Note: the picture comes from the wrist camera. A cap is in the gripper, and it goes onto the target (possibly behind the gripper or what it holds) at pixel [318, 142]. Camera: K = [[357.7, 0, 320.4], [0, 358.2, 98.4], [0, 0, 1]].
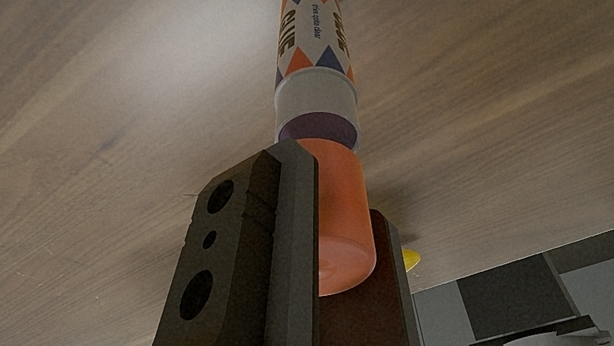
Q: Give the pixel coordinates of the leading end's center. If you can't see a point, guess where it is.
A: (310, 175)
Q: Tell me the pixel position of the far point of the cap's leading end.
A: (312, 207)
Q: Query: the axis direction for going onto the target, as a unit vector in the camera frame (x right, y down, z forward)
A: [-0.05, -0.64, 0.77]
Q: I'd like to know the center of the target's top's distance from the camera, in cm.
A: 10.2 cm
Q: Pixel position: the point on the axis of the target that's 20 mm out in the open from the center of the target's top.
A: (321, 203)
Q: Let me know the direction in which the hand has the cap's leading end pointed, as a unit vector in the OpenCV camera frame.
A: [-0.05, -0.61, 0.79]
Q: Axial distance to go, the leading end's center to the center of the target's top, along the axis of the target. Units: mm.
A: 11.4 mm
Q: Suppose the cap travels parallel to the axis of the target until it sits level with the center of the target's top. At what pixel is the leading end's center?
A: (309, 143)
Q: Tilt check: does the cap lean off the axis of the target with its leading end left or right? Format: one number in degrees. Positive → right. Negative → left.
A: -0.4
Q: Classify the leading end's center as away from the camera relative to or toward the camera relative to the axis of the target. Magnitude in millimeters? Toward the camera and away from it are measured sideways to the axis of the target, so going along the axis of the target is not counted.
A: 0.2 mm away
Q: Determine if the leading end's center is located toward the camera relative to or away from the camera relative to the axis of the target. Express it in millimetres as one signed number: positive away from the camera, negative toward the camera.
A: 0.2
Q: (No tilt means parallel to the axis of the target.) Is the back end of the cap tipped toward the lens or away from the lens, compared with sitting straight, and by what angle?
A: Toward the lens, 1.9°
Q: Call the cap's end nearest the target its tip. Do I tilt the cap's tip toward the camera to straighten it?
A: Yes.
